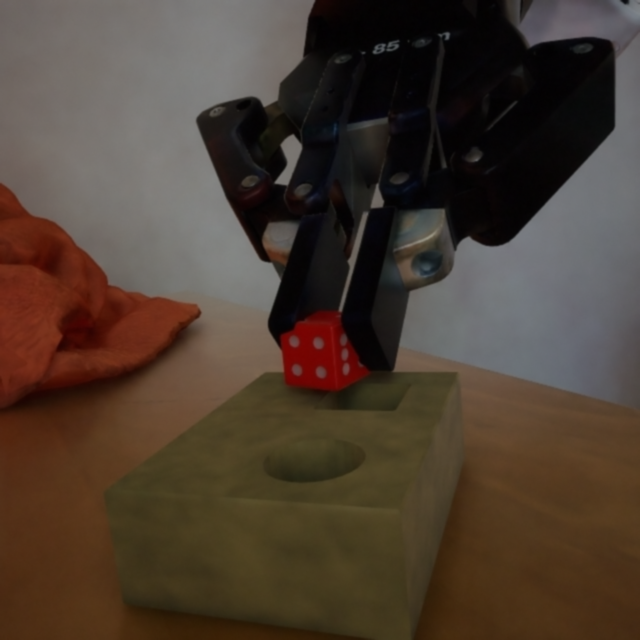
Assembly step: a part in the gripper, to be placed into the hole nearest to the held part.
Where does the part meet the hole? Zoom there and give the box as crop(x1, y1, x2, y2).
crop(220, 260, 470, 510)
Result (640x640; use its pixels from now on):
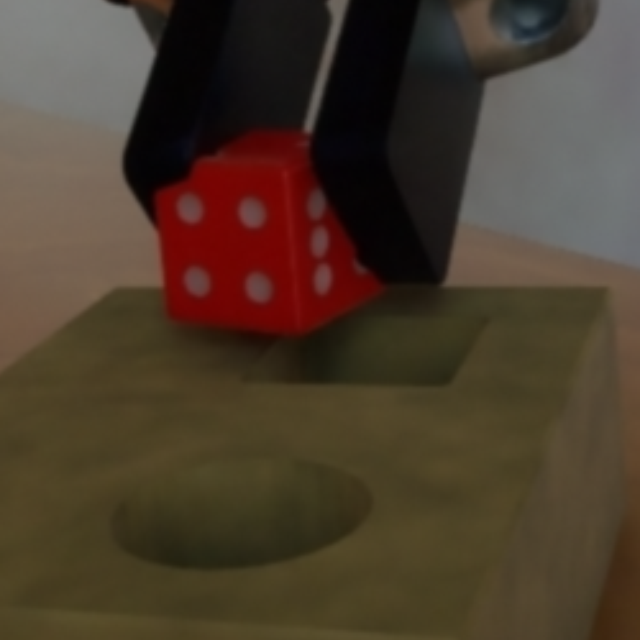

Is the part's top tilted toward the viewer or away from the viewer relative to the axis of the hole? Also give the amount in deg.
away, 0.5°

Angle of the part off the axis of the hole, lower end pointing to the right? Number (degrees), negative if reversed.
-0.6

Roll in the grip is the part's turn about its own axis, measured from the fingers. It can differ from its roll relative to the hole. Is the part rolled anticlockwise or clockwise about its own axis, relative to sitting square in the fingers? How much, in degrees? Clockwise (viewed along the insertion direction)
clockwise, 12.5°

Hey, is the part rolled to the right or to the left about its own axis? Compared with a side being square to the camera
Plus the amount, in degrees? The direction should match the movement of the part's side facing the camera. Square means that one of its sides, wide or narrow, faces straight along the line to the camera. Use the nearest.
left, 35.2°

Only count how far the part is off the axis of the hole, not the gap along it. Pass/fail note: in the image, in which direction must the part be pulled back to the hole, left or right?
Right

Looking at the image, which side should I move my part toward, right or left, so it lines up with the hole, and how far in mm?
Right, 8 mm

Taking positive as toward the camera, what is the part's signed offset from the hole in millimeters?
-5 mm

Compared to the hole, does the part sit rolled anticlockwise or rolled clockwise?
clockwise

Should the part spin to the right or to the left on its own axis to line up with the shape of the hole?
right

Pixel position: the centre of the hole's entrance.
[368, 348]

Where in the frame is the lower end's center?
[278, 306]

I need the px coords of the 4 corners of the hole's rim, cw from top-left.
[300, 315], [491, 316], [448, 386], [236, 382]

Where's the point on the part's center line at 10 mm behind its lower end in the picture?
[269, 203]

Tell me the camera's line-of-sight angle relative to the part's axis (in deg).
73.8°

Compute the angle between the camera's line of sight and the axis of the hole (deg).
71.6°

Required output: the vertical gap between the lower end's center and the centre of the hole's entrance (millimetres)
3 mm

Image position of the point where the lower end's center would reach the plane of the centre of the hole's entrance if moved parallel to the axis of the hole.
[281, 338]

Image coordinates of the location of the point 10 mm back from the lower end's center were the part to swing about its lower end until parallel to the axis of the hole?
[267, 204]
